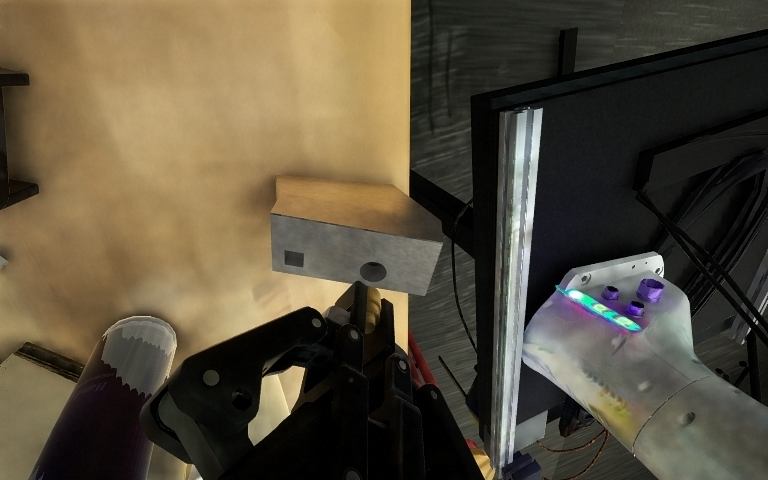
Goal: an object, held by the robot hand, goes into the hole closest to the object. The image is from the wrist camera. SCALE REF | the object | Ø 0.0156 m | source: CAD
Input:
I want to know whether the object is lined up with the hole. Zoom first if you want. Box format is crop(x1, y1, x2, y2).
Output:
crop(320, 240, 440, 360)
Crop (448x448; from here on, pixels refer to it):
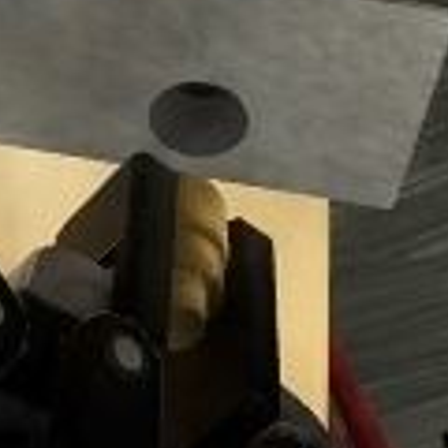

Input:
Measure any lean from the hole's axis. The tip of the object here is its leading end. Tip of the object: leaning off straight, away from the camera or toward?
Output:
Away

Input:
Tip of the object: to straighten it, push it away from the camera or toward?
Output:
Toward

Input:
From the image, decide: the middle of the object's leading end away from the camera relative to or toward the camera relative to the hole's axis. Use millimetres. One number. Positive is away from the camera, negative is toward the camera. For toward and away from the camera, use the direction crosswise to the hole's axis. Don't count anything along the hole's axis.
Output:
-0.7

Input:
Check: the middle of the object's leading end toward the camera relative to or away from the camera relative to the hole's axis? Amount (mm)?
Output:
toward, 0.7 mm

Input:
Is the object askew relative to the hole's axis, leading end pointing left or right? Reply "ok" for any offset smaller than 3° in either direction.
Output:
left
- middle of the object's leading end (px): (173, 211)
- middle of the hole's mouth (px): (198, 120)
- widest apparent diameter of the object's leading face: 105 px
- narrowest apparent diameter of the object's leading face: 83 px
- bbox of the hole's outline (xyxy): [148, 82, 248, 157]
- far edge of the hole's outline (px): (193, 156)
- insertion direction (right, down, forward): [0.07, -0.60, 0.79]
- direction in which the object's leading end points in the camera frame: [-0.05, -0.48, 0.88]
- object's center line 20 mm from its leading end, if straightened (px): (157, 320)
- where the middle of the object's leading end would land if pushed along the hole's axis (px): (187, 115)
